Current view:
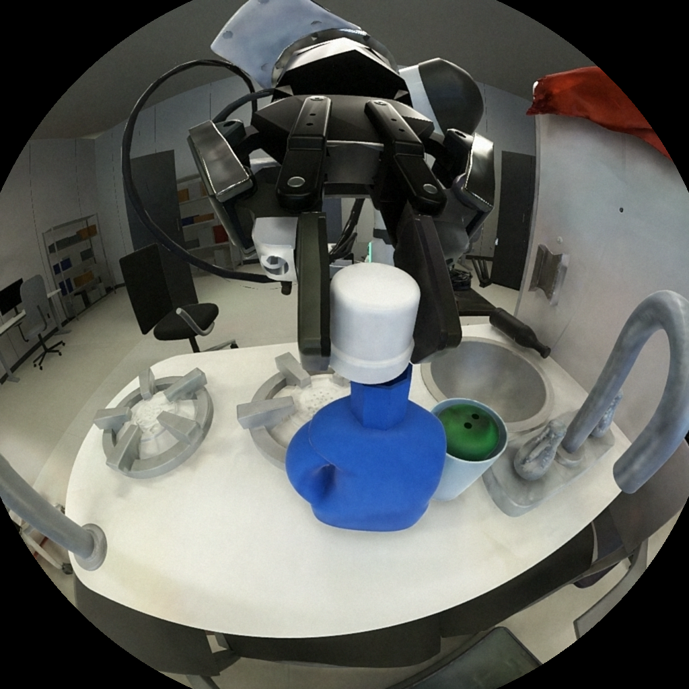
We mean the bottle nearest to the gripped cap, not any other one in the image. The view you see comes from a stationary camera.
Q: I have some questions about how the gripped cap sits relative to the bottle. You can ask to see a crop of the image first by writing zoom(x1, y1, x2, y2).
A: zoom(240, 230, 470, 460)
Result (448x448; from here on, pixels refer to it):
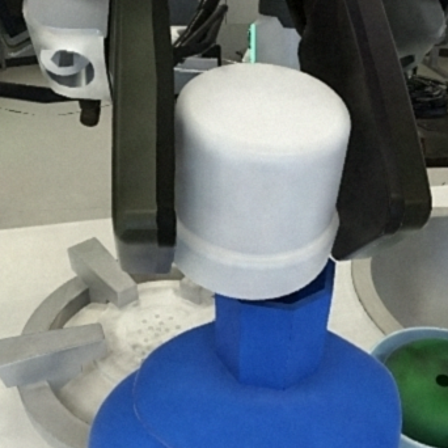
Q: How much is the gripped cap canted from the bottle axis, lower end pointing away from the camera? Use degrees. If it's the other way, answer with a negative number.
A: 13
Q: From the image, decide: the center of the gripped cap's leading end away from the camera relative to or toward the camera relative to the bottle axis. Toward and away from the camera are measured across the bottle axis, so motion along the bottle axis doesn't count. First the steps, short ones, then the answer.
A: Lower end at (247, 231), bottle at (276, 268)
Gap along the axis ≈ 7.9 mm
Pushed straight on, it lands at (246, 273)
Its miss has a component of 5.9 px toward the camera
Scale that way ≈ 3.85 px/mm
Offset = 5.9 / 3.85 = 1.5 mm
=> toward
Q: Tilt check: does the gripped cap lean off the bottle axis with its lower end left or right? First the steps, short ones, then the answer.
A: Lower end at (247, 231)
20 mm back along its center line: (262, 120)
If it were straight, that would be at (249, 104)
The difference has a component of 13.7 px right
At about 7.84 px/mm, that's 13.7 / 7.84 = 1.7 mm
Its upper end leans asin(1.7 / 20) = 5° that way, so its lower end points left
=> left
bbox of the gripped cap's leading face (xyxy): [163, 176, 330, 300]
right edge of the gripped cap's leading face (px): (330, 240)
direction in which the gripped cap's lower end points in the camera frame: [-0.03, 0.70, 0.72]
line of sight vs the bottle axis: 52°
